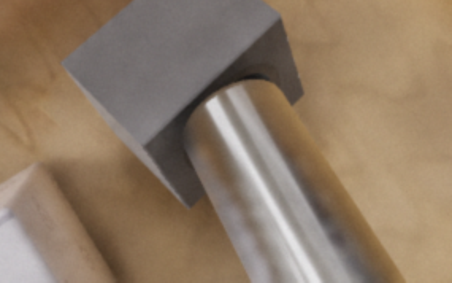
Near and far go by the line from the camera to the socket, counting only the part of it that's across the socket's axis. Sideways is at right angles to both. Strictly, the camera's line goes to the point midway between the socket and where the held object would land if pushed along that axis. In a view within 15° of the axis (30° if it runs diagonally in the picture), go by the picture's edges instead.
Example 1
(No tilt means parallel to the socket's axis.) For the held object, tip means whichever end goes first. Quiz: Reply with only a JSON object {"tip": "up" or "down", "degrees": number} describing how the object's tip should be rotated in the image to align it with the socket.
{"tip": "down", "degrees": 15}

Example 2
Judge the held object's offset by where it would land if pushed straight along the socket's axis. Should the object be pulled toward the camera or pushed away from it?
pushed

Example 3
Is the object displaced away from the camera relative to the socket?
No

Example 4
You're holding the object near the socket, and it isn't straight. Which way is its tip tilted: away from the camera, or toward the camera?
away

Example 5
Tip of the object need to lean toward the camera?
Yes
